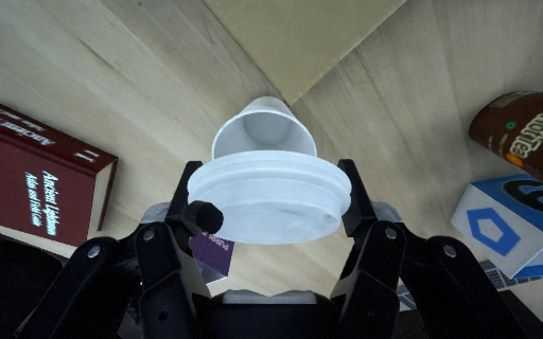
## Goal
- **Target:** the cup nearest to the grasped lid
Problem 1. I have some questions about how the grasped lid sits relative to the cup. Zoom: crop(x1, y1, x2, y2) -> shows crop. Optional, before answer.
crop(130, 69, 400, 339)
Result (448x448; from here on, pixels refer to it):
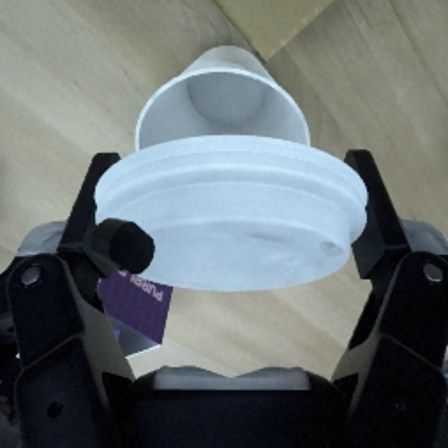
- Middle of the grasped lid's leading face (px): (231, 218)
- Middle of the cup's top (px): (222, 155)
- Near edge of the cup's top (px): (226, 66)
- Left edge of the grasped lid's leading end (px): (102, 216)
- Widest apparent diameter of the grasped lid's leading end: 271 px
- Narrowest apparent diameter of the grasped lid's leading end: 123 px
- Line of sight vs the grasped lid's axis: 65.4°
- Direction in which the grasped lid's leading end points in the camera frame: [0.00, -0.82, 0.57]
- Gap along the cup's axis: 40 mm
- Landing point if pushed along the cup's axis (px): (233, 155)
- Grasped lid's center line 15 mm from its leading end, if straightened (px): (230, 256)
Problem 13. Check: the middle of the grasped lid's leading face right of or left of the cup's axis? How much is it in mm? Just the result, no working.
Right, 5 mm
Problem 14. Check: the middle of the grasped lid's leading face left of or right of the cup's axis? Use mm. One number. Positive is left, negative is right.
-5
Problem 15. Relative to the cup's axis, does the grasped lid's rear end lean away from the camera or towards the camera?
Away
